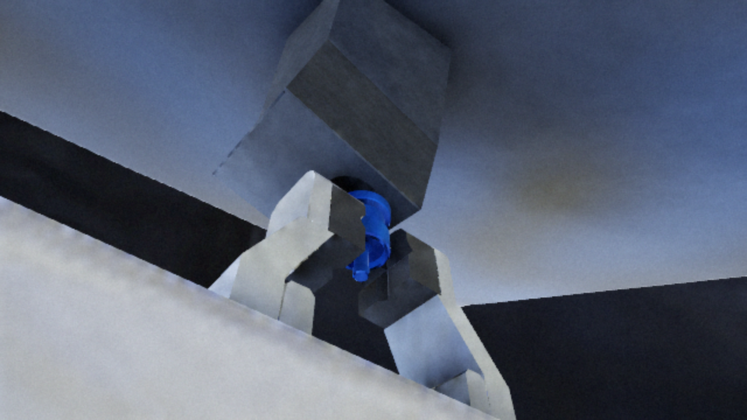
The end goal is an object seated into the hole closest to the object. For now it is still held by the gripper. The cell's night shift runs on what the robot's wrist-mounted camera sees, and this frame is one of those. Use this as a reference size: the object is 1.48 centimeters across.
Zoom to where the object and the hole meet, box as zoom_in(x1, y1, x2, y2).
zoom_in(300, 160, 450, 310)
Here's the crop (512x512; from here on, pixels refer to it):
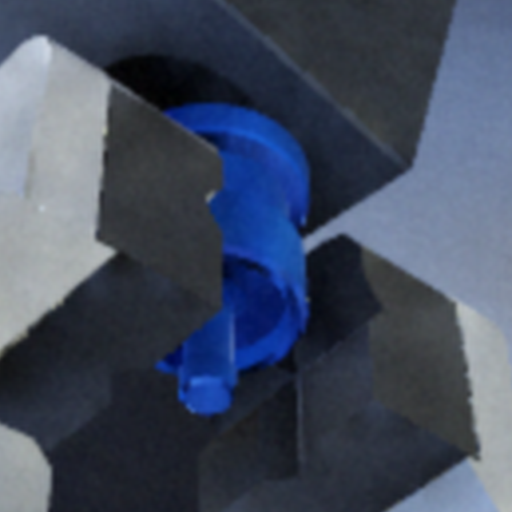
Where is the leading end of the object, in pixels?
(212, 173)
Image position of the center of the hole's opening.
(174, 139)
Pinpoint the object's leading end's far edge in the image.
(184, 240)
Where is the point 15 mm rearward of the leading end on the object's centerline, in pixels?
(208, 318)
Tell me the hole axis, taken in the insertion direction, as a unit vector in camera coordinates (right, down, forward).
[0.24, -0.63, 0.74]
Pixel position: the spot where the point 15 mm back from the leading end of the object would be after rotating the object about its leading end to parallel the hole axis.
(156, 311)
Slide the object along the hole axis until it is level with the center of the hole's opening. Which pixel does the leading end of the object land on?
(223, 146)
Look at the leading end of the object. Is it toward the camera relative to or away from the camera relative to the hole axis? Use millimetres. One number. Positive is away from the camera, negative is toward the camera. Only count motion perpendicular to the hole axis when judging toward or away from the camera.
-1.3
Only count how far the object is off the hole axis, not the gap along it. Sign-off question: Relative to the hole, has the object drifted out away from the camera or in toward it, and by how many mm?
In toward the camera, 1.3 mm
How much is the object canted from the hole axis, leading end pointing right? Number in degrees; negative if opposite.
-14
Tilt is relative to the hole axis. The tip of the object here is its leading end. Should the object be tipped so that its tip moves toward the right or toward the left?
Its tip should move toward the right.
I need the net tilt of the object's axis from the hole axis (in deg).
14°
